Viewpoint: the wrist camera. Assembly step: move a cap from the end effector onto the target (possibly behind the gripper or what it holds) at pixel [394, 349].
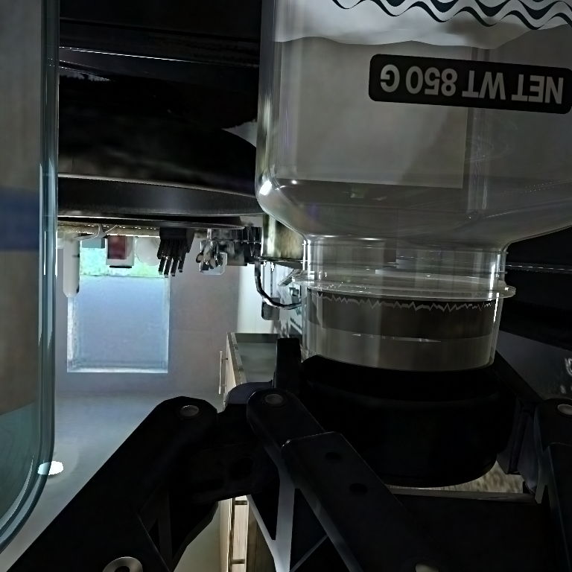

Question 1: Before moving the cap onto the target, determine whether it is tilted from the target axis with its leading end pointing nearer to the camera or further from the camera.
Nearer

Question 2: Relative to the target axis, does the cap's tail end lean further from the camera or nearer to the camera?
Further

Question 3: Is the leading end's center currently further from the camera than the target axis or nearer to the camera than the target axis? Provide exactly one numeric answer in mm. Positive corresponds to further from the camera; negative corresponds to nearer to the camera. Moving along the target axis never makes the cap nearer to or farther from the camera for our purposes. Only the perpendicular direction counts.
8

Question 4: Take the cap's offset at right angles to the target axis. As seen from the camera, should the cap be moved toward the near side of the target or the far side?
near

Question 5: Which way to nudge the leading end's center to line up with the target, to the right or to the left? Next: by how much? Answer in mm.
Left, 1 mm
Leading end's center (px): (396, 371)
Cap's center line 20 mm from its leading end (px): (392, 440)
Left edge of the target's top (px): (303, 341)
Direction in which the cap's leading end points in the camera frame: [0.04, -0.99, -0.10]
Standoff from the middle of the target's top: 8 mm
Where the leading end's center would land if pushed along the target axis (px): (397, 344)
